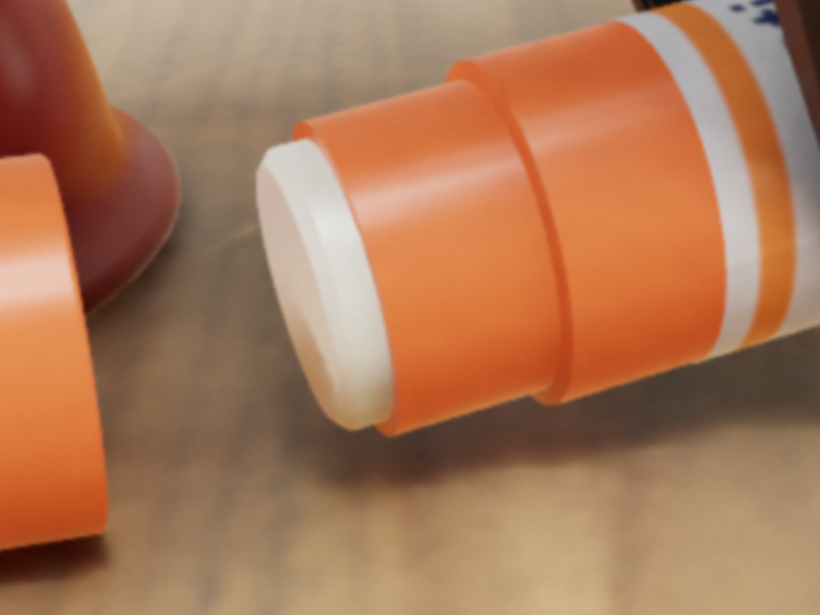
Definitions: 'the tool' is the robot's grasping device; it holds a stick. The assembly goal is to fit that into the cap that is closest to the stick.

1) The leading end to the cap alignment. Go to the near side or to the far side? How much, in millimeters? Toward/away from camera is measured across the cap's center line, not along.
Hard to tell from this view: somewhere between 4 mm to the near side and 7 mm to the far side. I'd look again from closer, or from another side.

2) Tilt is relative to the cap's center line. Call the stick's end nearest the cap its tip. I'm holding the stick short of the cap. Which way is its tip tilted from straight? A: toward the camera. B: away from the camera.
B

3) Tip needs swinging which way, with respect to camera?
Toward the camera.

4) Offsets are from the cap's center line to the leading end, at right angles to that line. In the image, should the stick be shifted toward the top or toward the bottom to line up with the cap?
Toward the bottom

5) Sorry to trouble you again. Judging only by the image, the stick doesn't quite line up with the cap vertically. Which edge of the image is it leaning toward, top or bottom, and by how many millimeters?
Top, 1 mm

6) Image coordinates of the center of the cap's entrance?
[74, 345]

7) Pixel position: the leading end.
[297, 295]

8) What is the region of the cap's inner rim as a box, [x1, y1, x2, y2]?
[45, 172, 105, 514]

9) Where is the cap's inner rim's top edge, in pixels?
[46, 171]

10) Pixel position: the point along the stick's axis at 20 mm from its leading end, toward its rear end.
[554, 222]

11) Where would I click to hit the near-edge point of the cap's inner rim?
[87, 345]

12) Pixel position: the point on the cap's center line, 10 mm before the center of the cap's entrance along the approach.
[218, 326]

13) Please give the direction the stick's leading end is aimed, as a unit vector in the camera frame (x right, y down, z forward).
[-0.93, 0.30, -0.21]

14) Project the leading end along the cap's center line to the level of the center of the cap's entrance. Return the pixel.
[70, 325]

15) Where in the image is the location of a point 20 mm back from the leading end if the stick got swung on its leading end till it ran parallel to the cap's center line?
[559, 260]
